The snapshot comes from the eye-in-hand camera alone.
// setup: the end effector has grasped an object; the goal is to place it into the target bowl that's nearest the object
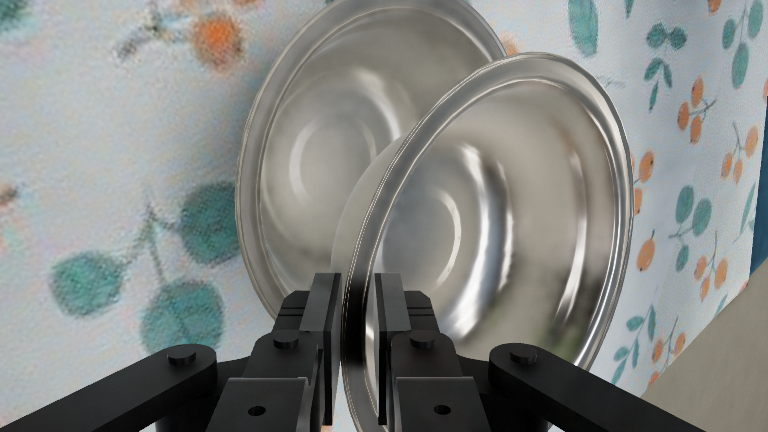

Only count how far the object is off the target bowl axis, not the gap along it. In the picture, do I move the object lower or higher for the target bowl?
Move it higher in the picture.
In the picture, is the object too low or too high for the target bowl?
It's too low in the picture.
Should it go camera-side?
Yes.
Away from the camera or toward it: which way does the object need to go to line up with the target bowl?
toward
